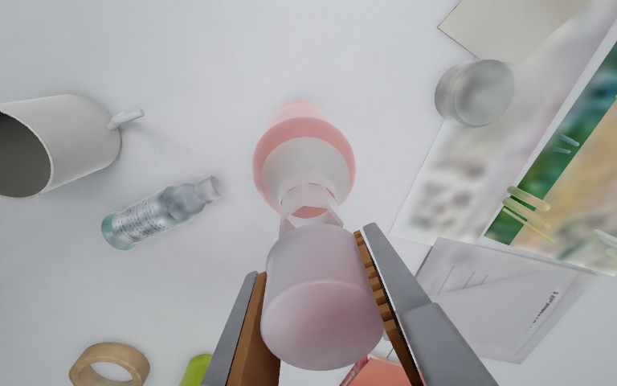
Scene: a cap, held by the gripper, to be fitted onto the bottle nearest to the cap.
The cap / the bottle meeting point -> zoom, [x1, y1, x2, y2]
[210, 146, 450, 386]
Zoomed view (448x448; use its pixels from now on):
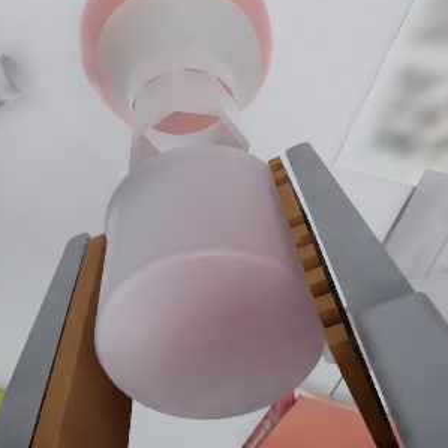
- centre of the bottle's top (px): (188, 159)
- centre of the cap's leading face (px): (201, 228)
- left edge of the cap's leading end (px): (105, 238)
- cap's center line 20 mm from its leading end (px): (211, 329)
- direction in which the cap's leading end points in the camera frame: [-0.03, -0.40, 0.92]
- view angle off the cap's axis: 39 deg
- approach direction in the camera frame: [-0.04, -0.39, 0.92]
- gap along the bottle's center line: 19 mm
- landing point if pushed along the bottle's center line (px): (194, 167)
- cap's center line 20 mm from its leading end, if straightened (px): (213, 328)
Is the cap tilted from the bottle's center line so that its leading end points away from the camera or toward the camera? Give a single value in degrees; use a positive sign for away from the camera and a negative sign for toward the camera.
0
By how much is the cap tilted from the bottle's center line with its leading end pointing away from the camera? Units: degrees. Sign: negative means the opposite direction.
0
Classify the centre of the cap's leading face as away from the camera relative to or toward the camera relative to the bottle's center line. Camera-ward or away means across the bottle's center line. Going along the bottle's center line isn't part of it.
away
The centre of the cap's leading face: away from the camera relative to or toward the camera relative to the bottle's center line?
away
